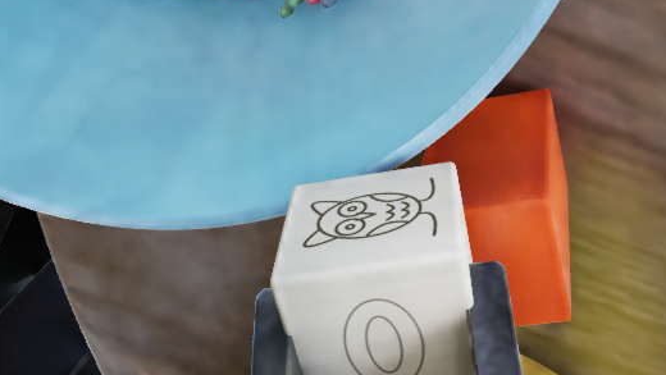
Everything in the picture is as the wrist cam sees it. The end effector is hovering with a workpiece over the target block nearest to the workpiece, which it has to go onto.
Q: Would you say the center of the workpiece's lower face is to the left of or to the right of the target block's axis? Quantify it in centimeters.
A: left, 2.00 cm
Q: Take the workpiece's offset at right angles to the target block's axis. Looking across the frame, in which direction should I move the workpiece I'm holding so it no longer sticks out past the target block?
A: To the right.
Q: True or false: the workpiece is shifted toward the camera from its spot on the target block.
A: True
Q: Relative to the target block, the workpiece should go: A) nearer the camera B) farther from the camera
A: B
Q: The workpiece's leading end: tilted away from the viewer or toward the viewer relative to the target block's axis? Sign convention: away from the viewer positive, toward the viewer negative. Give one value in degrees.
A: 0
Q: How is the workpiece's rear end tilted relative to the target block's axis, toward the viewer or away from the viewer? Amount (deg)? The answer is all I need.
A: 0°
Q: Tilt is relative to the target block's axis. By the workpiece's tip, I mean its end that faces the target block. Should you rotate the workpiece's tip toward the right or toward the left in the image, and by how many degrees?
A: Toward the right, 9°
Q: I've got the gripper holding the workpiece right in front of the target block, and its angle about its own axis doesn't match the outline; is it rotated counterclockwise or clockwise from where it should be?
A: It's rotated 4° clockwise from where it should be.
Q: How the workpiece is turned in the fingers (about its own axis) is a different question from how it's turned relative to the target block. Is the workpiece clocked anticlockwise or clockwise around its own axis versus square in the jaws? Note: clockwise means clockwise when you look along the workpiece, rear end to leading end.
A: anticlockwise
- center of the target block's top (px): (487, 271)
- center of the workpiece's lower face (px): (388, 240)
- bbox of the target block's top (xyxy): [401, 198, 572, 337]
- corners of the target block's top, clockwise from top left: (401, 218), (548, 198), (572, 323), (433, 337)
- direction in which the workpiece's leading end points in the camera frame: [0.00, -0.46, 0.89]
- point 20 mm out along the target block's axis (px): (479, 333)
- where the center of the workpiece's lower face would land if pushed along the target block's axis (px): (395, 218)
